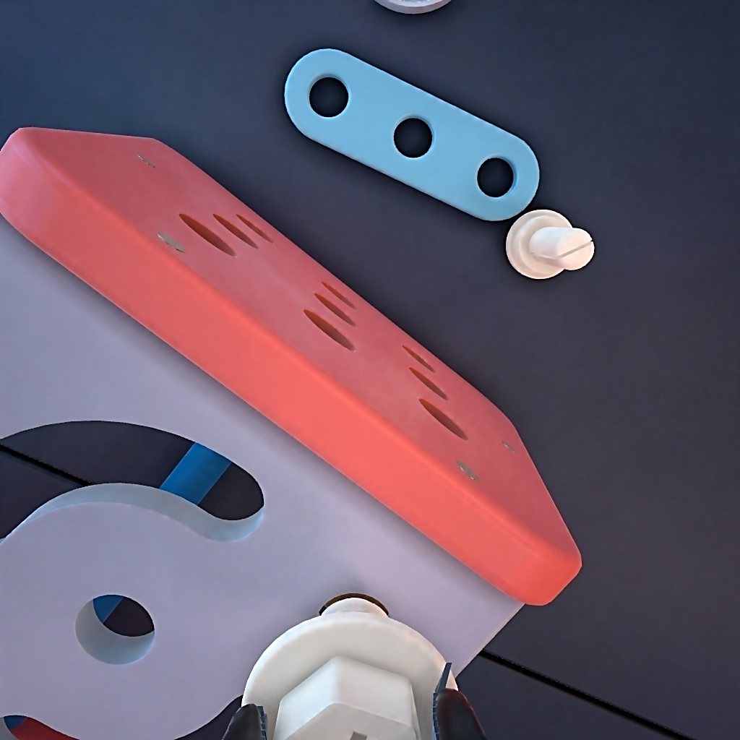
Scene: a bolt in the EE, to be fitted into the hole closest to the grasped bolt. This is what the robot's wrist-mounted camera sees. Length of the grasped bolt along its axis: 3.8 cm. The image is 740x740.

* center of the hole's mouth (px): (353, 628)
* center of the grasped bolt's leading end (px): (352, 627)
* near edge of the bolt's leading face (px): (353, 594)
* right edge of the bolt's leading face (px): (386, 627)
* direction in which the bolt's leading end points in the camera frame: [-0.01, -0.15, 0.99]
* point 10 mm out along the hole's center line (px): (352, 661)
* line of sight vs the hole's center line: 34 deg
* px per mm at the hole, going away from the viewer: 4.5
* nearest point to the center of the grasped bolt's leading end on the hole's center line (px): (353, 646)
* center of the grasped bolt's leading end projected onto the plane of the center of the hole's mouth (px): (352, 610)

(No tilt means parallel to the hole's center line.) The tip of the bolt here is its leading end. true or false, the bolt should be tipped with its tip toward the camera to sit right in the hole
true

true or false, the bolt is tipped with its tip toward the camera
false

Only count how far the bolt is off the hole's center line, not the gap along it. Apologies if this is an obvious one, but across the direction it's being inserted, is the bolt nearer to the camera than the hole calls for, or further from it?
nearer

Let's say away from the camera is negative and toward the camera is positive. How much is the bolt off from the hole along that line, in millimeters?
+4.0 mm
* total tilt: 4 deg
